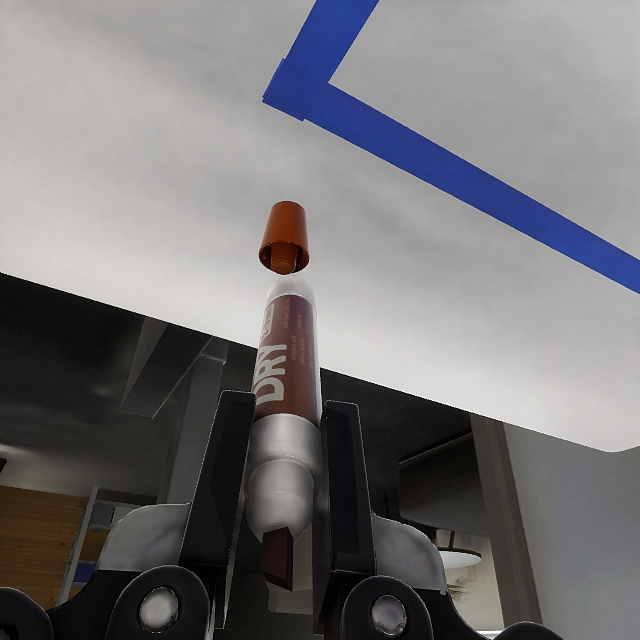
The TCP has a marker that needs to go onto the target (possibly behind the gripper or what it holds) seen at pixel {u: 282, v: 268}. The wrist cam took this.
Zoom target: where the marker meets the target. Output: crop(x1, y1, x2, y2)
crop(220, 240, 360, 380)
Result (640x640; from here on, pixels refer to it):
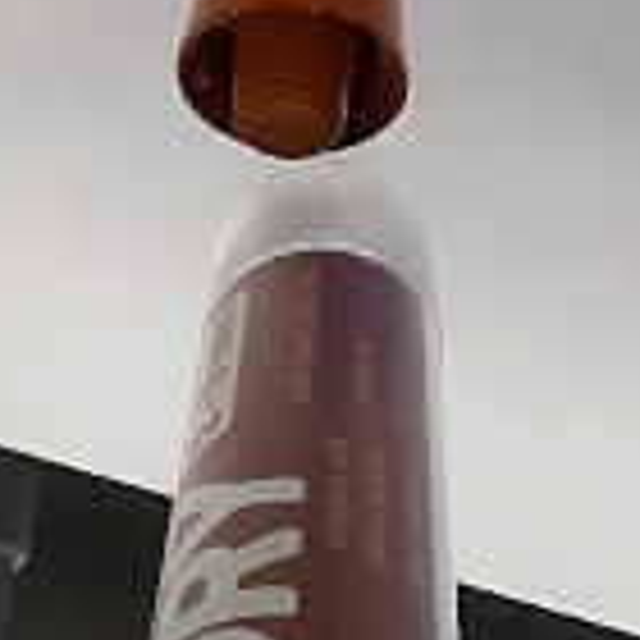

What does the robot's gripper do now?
Tilt the marker's back end 31 degrees further from the camera, pivoting on its leading end. Move the marker 4 mm to the left and 4 mm nearer to the camera. Then push it straight on.

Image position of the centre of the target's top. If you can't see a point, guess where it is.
(287, 130)

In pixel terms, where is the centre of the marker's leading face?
(325, 267)

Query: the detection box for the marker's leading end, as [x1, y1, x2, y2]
[214, 163, 436, 368]

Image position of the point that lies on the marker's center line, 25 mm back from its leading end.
(318, 408)

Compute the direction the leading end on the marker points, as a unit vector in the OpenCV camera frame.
[-0.03, -0.43, 0.90]

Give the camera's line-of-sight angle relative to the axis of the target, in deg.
50

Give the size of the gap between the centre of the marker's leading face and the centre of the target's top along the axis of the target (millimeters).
10

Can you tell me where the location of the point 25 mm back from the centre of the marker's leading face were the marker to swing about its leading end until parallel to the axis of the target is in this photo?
(305, 542)

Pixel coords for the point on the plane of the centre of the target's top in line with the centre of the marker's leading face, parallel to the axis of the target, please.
(333, 166)

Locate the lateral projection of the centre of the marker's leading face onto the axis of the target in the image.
(278, 233)
